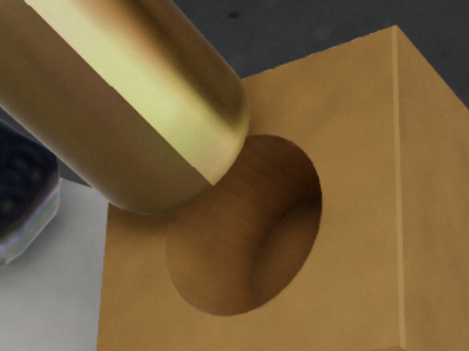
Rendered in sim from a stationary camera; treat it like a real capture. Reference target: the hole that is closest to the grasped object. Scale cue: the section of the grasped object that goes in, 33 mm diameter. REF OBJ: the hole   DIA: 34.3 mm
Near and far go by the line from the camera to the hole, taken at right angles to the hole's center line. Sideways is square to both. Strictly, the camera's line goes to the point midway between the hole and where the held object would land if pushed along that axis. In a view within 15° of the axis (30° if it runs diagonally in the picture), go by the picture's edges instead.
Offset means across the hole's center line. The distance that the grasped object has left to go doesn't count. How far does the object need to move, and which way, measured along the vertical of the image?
6.6 mm toward the bottom
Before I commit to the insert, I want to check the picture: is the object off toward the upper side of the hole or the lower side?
It's off toward the upper side in the picture.
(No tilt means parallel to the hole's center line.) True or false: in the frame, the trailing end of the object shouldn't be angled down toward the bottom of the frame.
False
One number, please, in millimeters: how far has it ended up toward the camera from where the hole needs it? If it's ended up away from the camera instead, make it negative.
-18.8 mm
